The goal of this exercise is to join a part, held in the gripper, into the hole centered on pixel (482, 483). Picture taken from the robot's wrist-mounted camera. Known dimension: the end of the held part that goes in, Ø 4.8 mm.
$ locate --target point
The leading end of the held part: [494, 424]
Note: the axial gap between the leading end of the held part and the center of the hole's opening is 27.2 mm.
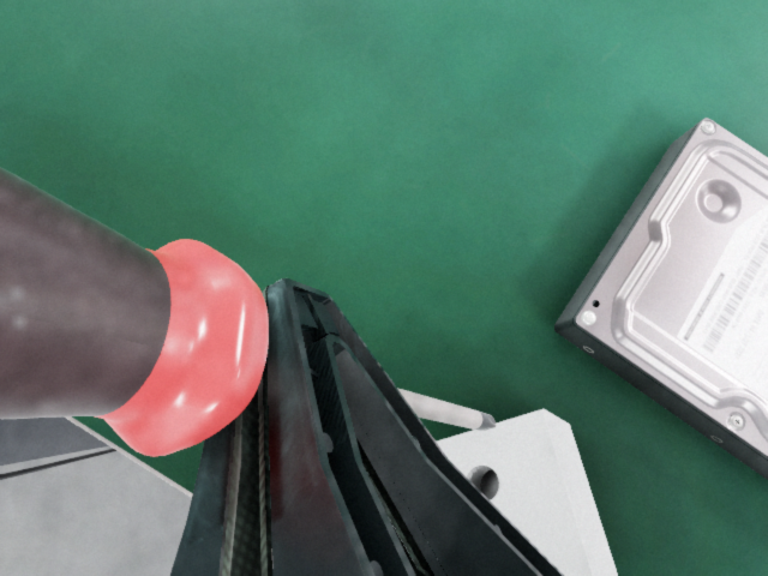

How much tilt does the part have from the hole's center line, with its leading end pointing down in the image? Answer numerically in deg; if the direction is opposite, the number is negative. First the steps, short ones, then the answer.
Leading end at [494, 424]
50 mm back along its center line: [404, 400]
If it were straight, that would be at [414, 391]
The difference has a component of 10.5 px down in the image
At about 4.9 px/mm, that's 10.5 / 4.9 = 2.1 mm
Its tail end leans asin(2.1 / 50) = 2° that way, so its leading end points up in the image
=> -2
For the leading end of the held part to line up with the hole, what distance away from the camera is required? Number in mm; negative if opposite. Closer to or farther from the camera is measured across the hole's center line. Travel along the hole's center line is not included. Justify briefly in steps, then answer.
Leading end at [494, 424], hole at [482, 483]
Gap along the axis ≈ 27.2 mm
Pushed straight in, it lands at [523, 436]
Its miss has a component of 29.8 px toward the camera
Scale that way ≈ 3.18 px/mm
Offset = 29.8 / 3.18 = 9.4 mm
=> 9.4
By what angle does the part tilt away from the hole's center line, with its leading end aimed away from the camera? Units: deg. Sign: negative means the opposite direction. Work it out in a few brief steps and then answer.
If it were straight, the part would be seen about 20° from end-on
It's seen about 22° from end-on
Its tail end leans 22 - 20 = 2° away from the camera, so its leading end points toward the camera
=> -2
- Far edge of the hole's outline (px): [466, 478]
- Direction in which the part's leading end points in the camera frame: [0.51, 0.28, 0.81]
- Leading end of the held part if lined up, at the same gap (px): [447, 477]
